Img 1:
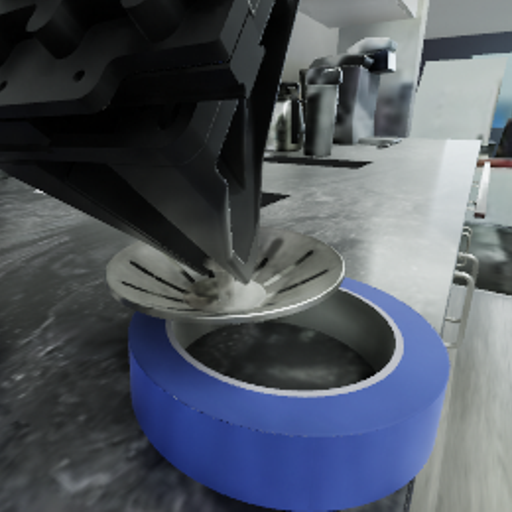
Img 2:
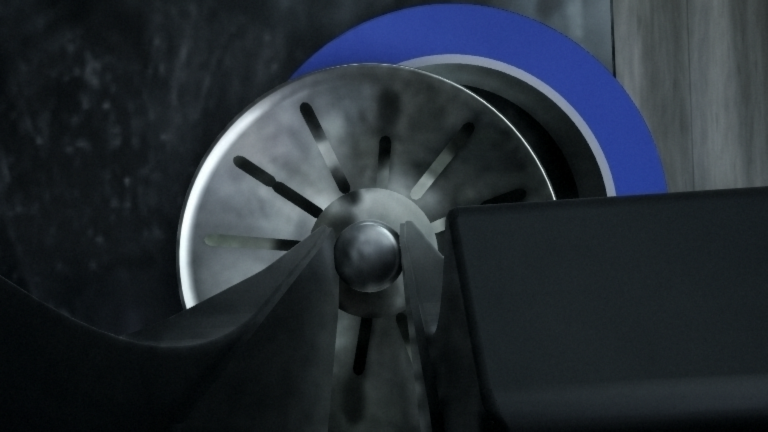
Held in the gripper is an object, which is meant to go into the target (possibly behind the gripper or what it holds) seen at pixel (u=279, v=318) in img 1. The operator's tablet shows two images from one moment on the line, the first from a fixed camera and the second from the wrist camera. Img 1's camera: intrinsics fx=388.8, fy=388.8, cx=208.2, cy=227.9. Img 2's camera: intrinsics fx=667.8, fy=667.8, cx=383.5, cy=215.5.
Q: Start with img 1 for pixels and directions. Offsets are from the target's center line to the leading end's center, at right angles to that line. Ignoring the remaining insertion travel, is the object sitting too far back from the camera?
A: Yes.

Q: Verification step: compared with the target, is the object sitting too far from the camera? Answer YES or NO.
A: YES

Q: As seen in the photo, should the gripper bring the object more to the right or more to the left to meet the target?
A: It should bring it more to the right.

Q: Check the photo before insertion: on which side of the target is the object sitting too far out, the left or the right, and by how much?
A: The left, 20.0 mm

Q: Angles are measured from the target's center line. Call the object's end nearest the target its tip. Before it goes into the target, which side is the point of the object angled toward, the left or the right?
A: It's angled toward the right.

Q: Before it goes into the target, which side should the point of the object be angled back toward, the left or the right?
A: It should be angled back toward the left.

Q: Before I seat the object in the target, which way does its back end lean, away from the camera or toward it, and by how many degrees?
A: Toward the camera, by 2 degrees.
